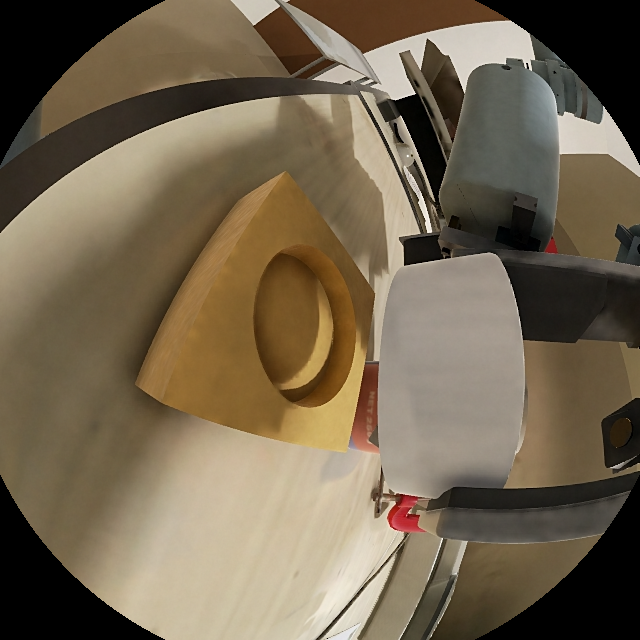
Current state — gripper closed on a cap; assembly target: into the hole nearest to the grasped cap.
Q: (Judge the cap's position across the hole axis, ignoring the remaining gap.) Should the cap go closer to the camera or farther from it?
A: Farther
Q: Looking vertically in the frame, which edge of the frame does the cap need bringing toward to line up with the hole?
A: The top edge
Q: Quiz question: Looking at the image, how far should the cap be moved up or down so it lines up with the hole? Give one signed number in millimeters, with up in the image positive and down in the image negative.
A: +16 mm
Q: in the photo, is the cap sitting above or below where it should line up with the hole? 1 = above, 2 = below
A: 2
